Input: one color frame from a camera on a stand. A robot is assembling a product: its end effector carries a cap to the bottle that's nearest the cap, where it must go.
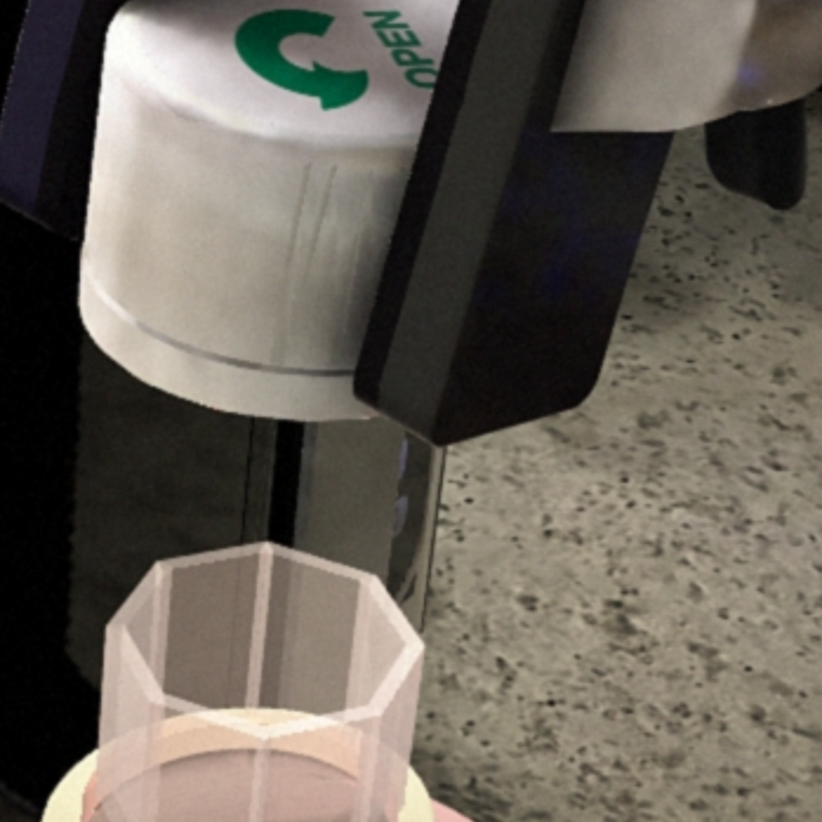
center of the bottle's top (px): [266, 635]
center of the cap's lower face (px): [295, 312]
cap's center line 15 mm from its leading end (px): [314, 137]
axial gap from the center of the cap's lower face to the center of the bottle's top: 32 mm
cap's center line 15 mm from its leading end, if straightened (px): [313, 134]
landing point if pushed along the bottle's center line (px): [260, 651]

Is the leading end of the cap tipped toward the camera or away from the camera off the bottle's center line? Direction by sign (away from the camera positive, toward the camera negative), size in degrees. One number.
1.3

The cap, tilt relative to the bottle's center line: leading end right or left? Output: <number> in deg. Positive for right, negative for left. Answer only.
-0.4

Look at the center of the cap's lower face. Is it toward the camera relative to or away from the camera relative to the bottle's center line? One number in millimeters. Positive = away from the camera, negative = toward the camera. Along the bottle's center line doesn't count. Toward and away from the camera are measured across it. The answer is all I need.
-2

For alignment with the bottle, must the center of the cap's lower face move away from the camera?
yes
